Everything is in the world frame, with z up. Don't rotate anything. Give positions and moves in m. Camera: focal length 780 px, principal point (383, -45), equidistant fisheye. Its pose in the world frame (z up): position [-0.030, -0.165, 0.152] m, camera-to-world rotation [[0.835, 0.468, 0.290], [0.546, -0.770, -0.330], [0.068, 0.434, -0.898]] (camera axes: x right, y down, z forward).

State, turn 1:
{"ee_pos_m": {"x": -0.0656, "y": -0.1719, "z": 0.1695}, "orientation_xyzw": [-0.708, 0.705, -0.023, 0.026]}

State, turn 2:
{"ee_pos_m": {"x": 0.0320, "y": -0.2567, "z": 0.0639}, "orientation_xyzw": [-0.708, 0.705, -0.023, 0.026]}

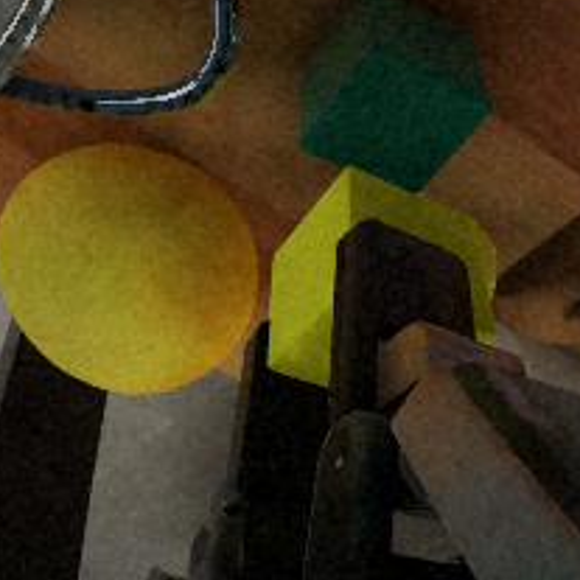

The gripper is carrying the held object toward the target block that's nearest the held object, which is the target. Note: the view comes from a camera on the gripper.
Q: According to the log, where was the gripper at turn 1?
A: {"x": -0.0656, "y": -0.1719, "z": 0.1695}

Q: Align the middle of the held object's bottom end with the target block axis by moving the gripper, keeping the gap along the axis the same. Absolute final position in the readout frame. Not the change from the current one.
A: {"x": 0.0289, "y": -0.2417, "z": 0.0639}
